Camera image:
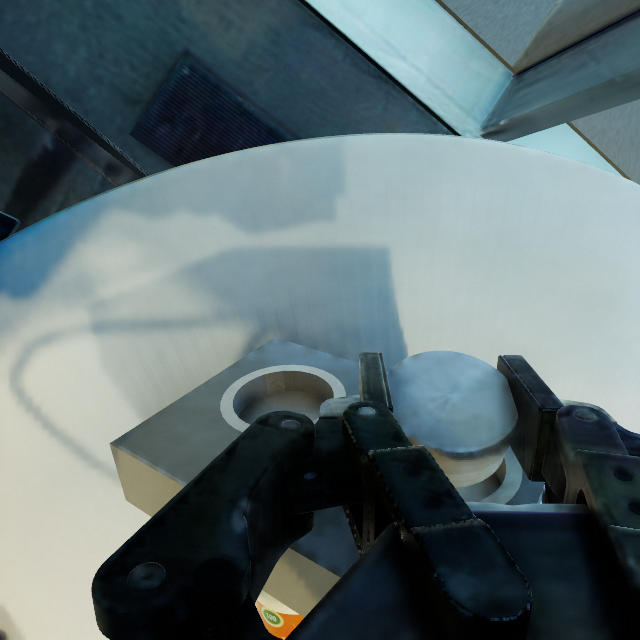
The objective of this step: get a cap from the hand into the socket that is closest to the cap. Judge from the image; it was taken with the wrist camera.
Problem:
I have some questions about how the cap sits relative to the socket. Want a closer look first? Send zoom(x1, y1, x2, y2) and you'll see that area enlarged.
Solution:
zoom(300, 310, 550, 560)
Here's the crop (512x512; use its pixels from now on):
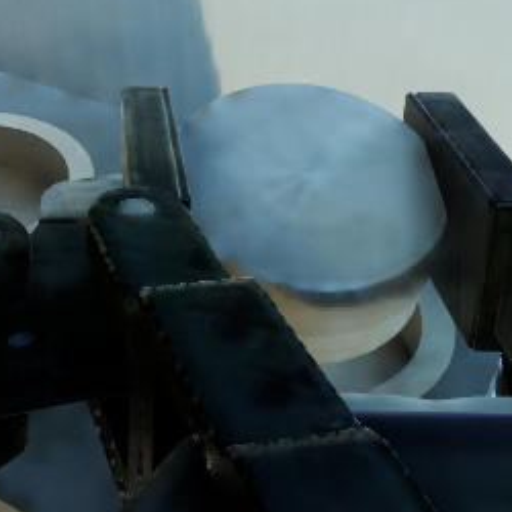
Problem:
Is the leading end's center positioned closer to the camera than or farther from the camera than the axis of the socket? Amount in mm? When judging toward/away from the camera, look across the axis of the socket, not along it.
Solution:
closer, 5.3 mm
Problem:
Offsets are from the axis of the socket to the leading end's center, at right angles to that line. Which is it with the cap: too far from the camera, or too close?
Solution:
Too close to the camera, 5.3 mm.
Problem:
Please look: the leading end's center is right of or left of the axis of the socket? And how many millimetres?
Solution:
left, 0.2 mm
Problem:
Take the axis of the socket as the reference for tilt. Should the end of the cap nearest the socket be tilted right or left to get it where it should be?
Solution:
right
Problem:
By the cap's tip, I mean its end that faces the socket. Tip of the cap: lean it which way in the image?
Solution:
Right
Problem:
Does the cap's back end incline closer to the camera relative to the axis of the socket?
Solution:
yes
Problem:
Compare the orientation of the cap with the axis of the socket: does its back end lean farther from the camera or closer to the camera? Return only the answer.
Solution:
closer
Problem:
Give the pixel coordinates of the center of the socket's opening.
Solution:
[290, 304]
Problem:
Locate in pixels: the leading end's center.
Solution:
[292, 253]
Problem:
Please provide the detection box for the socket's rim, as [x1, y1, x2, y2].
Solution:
[163, 226, 422, 399]
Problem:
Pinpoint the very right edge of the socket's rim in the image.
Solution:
[422, 320]
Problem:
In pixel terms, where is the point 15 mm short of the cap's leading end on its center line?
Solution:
[302, 188]
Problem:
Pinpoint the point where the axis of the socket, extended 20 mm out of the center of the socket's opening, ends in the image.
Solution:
[296, 203]
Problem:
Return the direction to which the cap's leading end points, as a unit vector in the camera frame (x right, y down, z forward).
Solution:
[0.05, 0.77, 0.64]
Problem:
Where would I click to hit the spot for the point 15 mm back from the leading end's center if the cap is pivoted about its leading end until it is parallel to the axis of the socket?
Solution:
[297, 171]
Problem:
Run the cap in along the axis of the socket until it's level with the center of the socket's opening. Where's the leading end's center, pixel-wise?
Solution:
[287, 326]
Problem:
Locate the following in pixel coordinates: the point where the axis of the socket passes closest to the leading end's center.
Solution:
[294, 232]
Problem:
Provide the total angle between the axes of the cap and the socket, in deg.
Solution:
14 degrees
